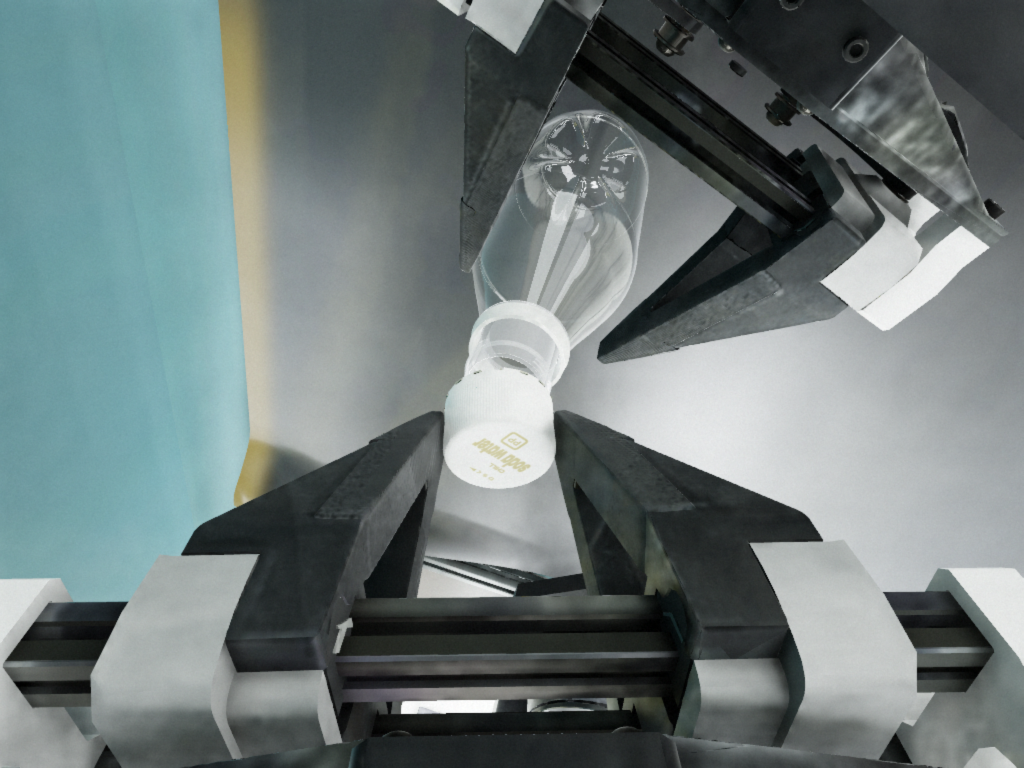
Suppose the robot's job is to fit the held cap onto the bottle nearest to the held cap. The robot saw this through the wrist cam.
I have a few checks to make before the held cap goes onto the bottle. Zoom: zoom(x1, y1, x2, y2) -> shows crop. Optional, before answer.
zoom(420, 310, 590, 480)
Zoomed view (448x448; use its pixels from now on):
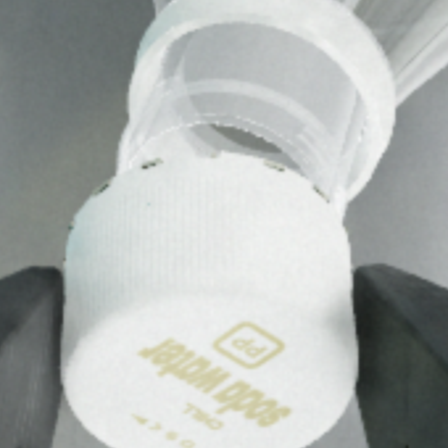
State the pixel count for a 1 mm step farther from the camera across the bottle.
6.9
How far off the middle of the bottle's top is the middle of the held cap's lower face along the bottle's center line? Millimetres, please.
6.3 mm
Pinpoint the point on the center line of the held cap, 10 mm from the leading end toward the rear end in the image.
[209, 324]
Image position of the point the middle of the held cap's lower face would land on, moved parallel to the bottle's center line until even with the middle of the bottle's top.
[221, 217]
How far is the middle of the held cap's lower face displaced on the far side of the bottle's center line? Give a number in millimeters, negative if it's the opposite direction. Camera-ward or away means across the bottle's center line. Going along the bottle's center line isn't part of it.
1.6
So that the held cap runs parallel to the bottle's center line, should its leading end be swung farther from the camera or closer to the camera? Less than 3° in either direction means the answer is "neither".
neither
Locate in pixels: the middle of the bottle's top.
[222, 205]
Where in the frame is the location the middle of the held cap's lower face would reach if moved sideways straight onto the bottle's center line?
[208, 241]
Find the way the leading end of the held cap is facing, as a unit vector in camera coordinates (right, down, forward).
[-0.03, -0.70, 0.71]
